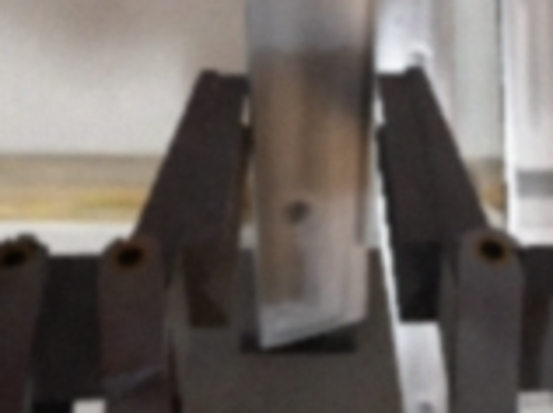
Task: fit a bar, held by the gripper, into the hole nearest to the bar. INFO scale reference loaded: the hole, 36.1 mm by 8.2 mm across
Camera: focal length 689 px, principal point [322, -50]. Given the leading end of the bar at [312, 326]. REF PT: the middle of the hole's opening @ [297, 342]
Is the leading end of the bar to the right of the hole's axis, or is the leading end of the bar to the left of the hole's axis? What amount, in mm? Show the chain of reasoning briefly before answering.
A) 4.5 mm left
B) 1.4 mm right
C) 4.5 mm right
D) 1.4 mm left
Leading end at [312, 326], hole at [297, 342]
Gap along the axis ≈ 9.6 mm
Pushed straight in, it lands at [311, 348]
Its miss has a component of 14.5 px to the right
Scale that way ≈ 3.24 px/mm
Offset = 14.5 / 3.24 = 4.5 mm
Final answer: C

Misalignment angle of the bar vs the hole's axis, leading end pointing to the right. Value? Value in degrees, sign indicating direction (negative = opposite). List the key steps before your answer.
Leading end at [312, 326]
50 mm back along its center line: [312, 196]
If it were straight, that would be at [317, 199]
The difference has a component of 5.0 px to the left
At about 3.65 px/mm, that's 5.0 / 3.65 = 1.4 mm
Its tail end leans asin(1.4 / 50) = 2° that way, so its leading end points to the right
Final answer: +2

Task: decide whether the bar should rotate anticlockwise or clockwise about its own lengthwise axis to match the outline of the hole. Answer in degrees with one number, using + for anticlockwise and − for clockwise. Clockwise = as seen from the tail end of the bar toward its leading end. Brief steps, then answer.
Across its leading end, its midline runs from [259, 342] to [363, 311]
Matched to the hole, that would run from [257, 328] to [367, 325]
So it's rolled about 17° anticlockwise
Final answer: -17

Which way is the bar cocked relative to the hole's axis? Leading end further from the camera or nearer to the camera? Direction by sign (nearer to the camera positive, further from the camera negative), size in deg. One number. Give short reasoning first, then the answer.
Leading end at [312, 326]
50 mm back along its center line: [312, 196]
If it were straight, that would be at [317, 199]
The difference has a component of 3.5 px further from the camera
At about 2.67 px/mm, that's 3.5 / 2.67 = 1.3 mm
Its tail end leans asin(1.3 / 50) = 1° that way, so its leading end points nearer to the camera
Final answer: +1

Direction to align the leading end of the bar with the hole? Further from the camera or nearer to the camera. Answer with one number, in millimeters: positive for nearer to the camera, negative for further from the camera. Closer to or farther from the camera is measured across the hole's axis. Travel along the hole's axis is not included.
-2.0

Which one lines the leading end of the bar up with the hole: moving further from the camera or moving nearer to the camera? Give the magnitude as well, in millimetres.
Further, 2.0 mm

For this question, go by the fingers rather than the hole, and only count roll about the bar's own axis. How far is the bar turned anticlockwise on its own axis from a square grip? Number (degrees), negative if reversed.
+18

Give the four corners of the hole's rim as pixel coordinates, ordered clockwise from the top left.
[240, 330], [354, 330], [356, 354], [238, 354]

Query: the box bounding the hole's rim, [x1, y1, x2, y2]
[238, 330, 356, 354]

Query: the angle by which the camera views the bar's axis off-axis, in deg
39°

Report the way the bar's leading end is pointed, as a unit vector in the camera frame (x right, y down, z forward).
[-0.01, 0.93, 0.38]
